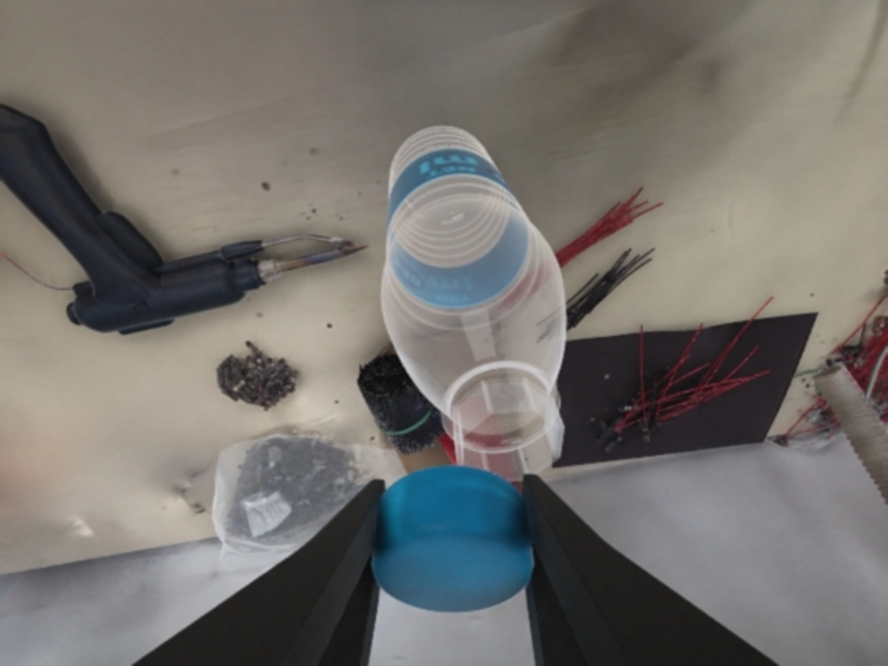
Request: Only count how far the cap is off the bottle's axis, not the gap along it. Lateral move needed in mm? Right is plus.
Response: 15.7 mm

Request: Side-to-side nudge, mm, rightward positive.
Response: 15.7 mm

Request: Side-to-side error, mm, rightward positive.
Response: -15.7 mm

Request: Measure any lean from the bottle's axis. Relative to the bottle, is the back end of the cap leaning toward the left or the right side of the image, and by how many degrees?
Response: Toward the left side, 5 degrees

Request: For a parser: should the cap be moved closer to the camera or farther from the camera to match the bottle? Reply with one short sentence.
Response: It should be moved closer to the camera.
